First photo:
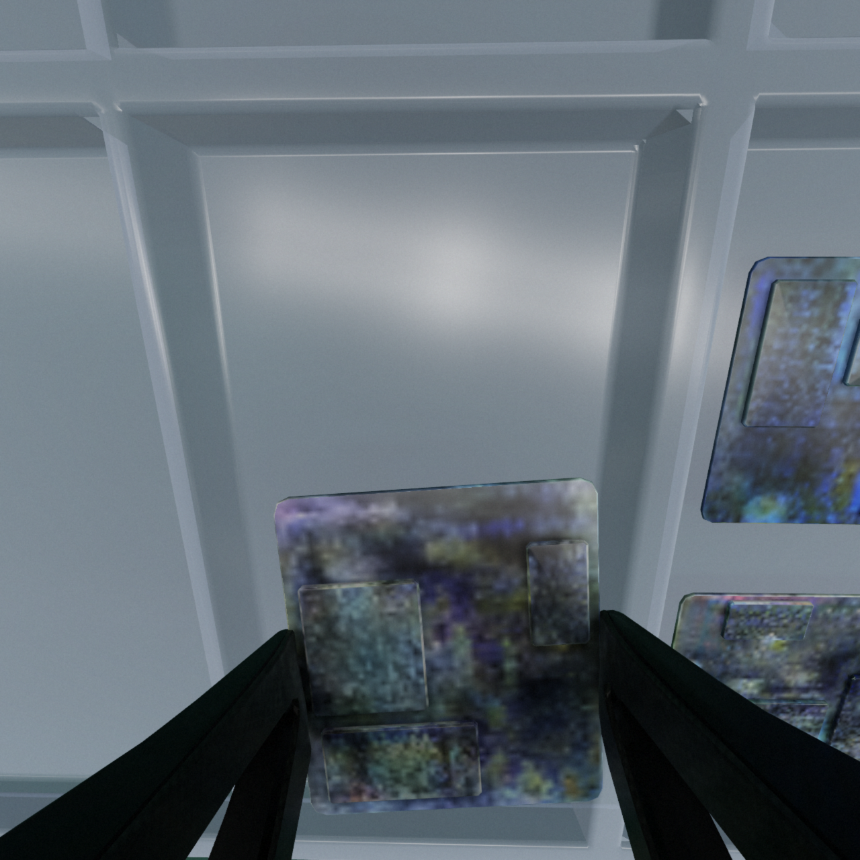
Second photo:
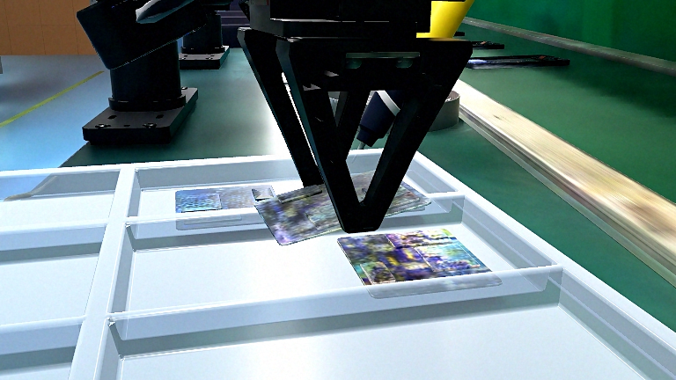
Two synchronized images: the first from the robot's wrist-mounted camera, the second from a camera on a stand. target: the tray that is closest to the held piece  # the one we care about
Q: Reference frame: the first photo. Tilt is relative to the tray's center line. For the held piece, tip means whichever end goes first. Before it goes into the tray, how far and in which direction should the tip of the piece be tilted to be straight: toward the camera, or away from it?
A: 10° toward the camera
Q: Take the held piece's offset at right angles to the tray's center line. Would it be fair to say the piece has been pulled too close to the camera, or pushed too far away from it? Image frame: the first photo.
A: pushed
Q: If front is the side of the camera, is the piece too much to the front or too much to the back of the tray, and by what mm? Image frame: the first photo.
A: Too much to the back, 7.3 mm.
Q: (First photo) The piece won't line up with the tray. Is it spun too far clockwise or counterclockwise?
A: It's spun 4° too far counterclockwise.
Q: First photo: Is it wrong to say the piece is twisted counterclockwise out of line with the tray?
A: No
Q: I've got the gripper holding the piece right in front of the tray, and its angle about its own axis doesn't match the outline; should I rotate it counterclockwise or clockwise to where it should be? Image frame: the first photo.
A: Rotate it 4° clockwise.
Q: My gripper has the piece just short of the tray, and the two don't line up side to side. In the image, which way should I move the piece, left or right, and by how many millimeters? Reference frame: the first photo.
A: Left, 6.4 mm
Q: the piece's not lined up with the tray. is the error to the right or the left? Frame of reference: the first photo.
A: to the right
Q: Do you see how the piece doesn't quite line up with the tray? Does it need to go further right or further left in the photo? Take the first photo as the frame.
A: It needs to go further left.
